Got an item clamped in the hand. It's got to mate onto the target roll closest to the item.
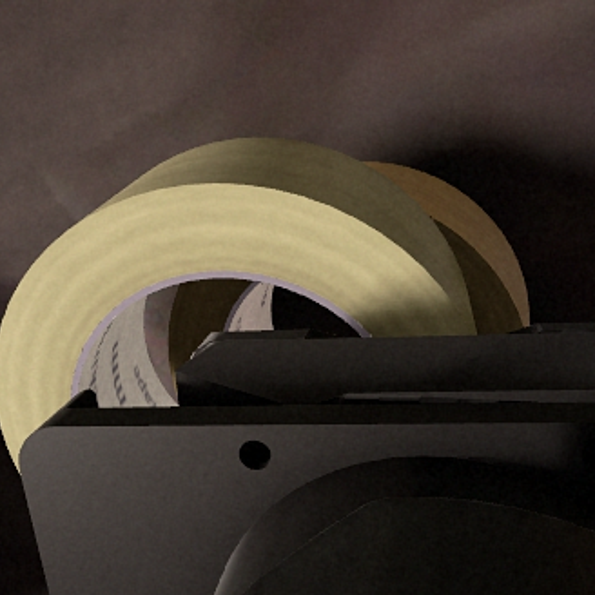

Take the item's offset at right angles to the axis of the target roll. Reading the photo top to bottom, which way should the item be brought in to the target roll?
Toward the bottom
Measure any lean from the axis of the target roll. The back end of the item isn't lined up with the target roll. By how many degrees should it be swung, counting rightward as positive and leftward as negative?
-8°
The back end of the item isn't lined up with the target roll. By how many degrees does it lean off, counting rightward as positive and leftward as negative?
+8°
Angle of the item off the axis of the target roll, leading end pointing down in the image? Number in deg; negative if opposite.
-3
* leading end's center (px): (271, 340)
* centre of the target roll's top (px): (339, 377)
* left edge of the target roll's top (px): (167, 359)
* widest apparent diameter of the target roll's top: 371 px
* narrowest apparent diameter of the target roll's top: 328 px
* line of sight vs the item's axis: 27°
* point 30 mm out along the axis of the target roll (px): (315, 424)
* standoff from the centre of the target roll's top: 13 mm
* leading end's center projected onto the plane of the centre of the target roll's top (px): (284, 324)
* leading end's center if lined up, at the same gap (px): (330, 395)
